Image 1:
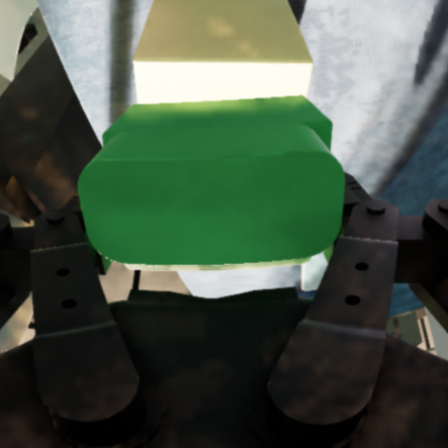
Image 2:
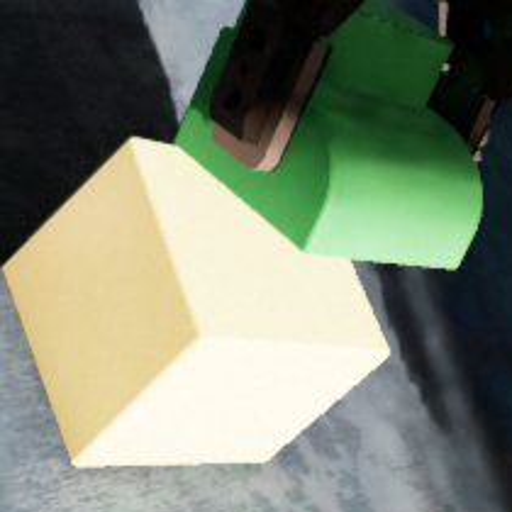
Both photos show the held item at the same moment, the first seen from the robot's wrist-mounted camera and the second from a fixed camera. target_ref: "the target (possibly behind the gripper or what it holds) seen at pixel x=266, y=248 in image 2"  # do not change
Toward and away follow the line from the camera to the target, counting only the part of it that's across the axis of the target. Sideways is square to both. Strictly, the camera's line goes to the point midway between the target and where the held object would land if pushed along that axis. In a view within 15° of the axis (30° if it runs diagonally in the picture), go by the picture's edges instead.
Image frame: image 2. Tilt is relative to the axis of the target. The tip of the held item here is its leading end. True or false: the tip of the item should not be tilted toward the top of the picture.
False
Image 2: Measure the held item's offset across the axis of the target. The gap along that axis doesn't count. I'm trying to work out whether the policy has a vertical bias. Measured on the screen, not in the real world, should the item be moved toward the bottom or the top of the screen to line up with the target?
Top
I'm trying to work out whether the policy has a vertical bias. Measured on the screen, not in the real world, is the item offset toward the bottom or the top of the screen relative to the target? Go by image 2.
Bottom
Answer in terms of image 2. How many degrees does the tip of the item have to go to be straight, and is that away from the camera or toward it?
15.9°, away from the camera
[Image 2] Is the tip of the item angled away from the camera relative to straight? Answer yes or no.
no
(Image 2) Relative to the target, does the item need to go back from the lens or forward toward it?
Back from the lens, 2 mm.
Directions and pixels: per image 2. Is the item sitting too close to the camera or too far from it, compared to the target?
Too close
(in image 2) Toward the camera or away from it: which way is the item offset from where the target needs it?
Toward
